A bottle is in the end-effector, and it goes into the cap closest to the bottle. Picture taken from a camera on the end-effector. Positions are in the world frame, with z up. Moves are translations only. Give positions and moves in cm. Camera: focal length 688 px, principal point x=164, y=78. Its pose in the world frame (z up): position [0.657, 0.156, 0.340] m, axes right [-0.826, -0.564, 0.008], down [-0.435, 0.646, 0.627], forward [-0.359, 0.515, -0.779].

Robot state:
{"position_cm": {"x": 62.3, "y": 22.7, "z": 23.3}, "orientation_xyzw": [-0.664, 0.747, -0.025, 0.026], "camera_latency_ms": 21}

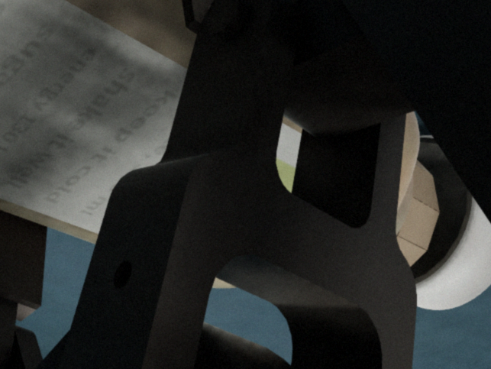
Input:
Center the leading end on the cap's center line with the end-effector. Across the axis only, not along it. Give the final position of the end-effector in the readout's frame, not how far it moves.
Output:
{"x": 62.3, "y": 22.2, "z": 23.3}
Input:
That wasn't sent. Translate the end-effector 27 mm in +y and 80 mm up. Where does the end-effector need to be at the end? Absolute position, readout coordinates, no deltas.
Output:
{"x": 62.3, "y": 25.4, "z": 31.3}
